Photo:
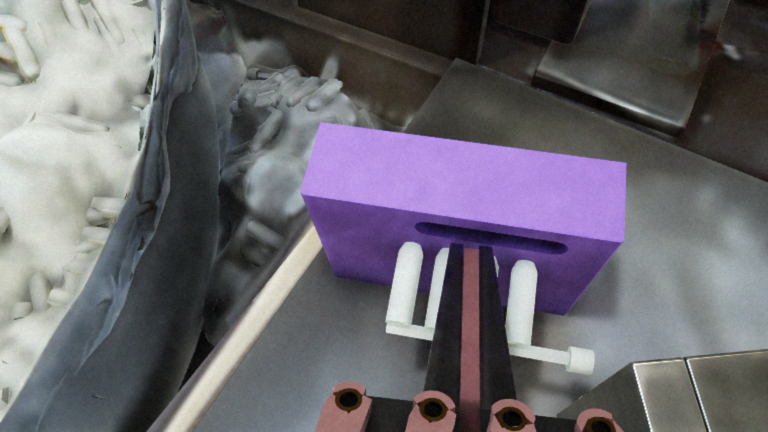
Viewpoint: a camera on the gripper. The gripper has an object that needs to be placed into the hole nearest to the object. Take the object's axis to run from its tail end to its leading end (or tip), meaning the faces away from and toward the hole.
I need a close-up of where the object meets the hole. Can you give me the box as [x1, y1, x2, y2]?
[320, 20, 660, 360]
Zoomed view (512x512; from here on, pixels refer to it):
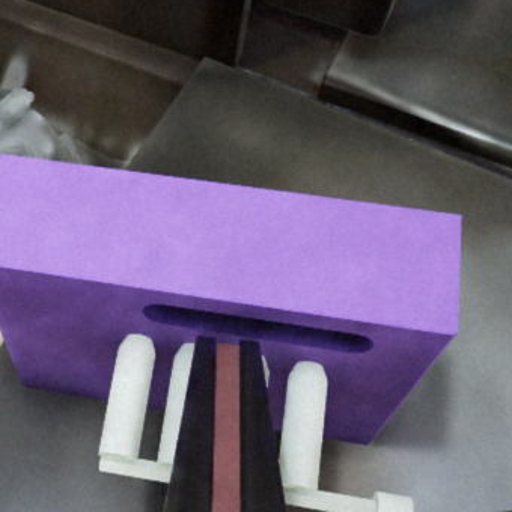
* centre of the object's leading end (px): x=223, y=352
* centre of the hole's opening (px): x=255, y=328
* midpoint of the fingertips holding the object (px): x=223, y=383
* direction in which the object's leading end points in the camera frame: [0.19, -0.91, 0.36]
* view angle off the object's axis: 71°
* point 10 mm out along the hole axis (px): x=250, y=372
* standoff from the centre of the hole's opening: 0.6 mm
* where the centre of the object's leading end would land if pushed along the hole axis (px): x=223, y=349

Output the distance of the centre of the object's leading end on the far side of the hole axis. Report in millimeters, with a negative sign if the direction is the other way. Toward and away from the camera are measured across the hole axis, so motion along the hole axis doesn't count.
+14.4

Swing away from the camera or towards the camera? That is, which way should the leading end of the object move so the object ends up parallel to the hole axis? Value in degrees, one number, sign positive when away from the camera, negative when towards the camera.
+3

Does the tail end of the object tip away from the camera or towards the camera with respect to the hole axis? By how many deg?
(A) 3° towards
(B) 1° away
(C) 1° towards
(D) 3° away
D
